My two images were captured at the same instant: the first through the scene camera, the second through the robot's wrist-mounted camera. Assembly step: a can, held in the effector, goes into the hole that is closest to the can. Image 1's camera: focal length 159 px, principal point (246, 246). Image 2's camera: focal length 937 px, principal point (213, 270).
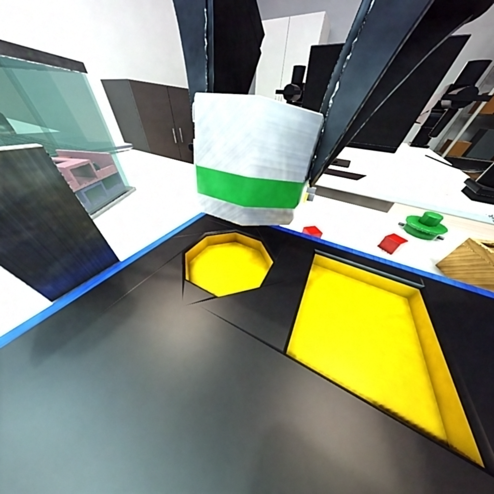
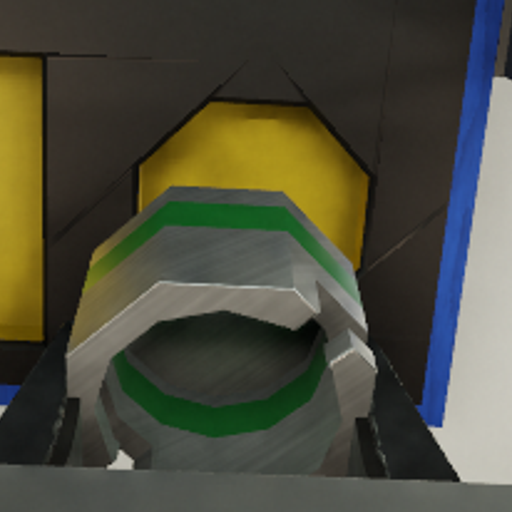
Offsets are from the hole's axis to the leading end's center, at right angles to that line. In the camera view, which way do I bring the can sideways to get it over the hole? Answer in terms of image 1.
To the left

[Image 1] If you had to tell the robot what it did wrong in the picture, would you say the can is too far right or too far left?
I'd say it's too far right.

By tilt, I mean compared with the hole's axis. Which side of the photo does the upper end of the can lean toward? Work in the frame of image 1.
The right.

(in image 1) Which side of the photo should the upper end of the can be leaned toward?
The left.

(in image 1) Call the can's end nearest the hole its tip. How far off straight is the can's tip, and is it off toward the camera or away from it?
9°, toward the camera

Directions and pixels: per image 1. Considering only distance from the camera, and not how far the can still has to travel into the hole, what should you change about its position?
Move it closer to the camera

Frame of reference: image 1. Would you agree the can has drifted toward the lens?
No
